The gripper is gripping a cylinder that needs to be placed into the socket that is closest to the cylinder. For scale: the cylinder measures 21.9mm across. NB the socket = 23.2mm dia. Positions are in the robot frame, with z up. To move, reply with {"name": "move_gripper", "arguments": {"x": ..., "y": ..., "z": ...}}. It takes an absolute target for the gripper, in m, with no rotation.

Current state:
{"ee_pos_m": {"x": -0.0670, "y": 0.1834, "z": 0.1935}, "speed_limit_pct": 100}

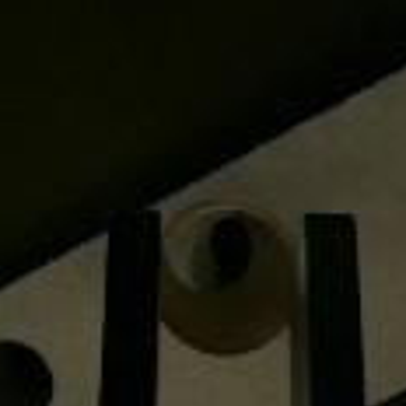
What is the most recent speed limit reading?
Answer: 100%
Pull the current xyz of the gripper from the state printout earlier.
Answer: {"x": -0.0670, "y": 0.1834, "z": 0.1935}
